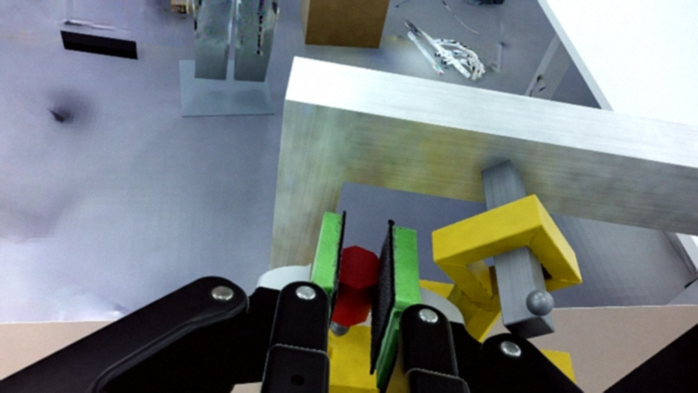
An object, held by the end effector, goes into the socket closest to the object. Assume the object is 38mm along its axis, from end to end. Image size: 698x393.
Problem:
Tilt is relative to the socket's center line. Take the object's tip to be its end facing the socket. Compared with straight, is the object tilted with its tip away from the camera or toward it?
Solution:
It's tilted with its tip toward the camera.
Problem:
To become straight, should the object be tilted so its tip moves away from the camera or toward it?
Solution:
It should be tilted so its tip moves away from the camera.
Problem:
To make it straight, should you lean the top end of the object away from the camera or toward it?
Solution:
toward
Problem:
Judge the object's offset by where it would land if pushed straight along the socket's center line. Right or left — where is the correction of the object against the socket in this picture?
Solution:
Left
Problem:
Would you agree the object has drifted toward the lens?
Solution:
No
